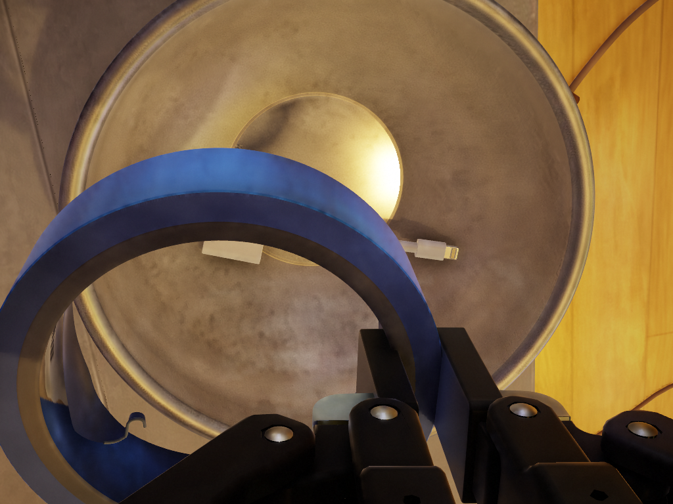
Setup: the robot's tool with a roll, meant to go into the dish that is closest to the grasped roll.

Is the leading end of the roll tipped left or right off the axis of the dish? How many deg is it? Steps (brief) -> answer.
Leading end at (225, 337)
20 mm back along its center line: (224, 388)
If it were straight, that would be at (225, 380)
The difference has a component of 2.9 px left
At about 4.67 px/mm, that's 2.9 / 4.67 = 0.6 mm
Its back end leans asin(0.6 / 20) = 2° that way, so its leading end points right
Answer: Right, 2 degrees

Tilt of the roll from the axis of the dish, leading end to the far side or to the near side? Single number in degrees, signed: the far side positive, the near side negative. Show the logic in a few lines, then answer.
If it were straight, the roll would be seen about 28° from end-on
It's seen about 34° from end-on
Its back end leans 34 - 28 = 6° to the far side, so its leading end points to the near side
Answer: -6

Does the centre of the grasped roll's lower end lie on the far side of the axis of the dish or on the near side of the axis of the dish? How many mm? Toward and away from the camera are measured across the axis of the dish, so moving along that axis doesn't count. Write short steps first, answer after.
Leading end at (225, 337), dish at (338, 241)
Gap along the axis ≈ 94.1 mm
Pushed straight in, it lands at (225, 211)
Its miss has a component of 50.8 px to the near side
Scale that way ≈ 2.59 px/mm
Offset = 50.8 / 2.59 = 19.6 mm
Answer: Near side, 19.6 mm

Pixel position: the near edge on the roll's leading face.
(175, 151)

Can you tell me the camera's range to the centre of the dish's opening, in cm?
27.7 cm

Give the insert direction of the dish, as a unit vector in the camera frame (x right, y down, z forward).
[-0.13, -0.37, 0.92]

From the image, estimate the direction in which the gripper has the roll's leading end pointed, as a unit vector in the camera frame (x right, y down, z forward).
[-0.12, -0.46, 0.88]

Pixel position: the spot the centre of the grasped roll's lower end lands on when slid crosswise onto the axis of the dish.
(388, 373)
